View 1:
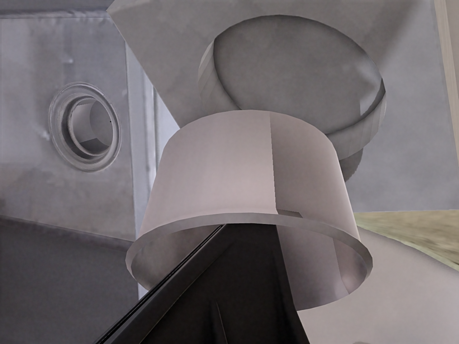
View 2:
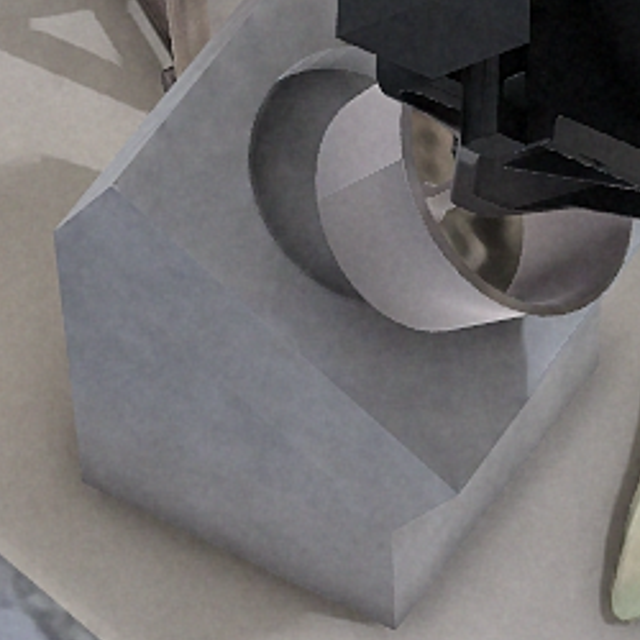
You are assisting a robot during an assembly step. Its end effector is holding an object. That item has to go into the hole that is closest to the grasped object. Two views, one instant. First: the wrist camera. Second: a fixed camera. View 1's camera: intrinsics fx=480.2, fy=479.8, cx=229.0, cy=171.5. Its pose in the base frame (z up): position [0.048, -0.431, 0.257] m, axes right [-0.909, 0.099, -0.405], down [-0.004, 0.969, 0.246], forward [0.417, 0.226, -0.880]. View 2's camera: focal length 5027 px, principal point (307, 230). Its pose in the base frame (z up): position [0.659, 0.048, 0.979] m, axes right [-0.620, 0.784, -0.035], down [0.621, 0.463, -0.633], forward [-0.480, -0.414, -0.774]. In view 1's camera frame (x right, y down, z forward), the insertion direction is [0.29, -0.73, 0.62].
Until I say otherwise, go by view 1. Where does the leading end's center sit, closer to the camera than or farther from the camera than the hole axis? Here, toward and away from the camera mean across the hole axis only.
farther

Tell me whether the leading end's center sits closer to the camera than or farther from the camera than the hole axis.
farther

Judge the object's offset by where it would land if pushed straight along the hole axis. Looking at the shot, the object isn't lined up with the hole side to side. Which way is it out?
Left

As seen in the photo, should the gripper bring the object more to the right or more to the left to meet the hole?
It should bring it more to the right.

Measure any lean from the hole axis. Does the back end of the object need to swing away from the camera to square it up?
No

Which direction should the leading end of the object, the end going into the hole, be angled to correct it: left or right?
right

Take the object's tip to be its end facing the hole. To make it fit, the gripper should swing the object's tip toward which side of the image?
Right

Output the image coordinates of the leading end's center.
(248, 167)

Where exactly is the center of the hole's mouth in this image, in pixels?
(287, 100)

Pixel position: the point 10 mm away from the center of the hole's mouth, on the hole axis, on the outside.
(280, 121)

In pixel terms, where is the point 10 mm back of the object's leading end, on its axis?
(248, 194)

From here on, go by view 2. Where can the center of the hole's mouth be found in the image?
(374, 174)

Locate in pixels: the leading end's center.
(413, 209)

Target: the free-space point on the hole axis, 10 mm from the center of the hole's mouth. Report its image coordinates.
(392, 161)

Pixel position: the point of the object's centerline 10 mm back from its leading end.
(442, 197)

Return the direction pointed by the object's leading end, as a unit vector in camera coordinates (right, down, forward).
[-0.63, 0.27, 0.73]

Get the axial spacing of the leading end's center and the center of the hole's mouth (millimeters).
20.8

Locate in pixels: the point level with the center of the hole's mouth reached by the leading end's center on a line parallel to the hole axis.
(375, 235)

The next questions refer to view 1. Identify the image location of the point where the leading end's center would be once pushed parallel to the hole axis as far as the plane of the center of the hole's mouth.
(264, 124)
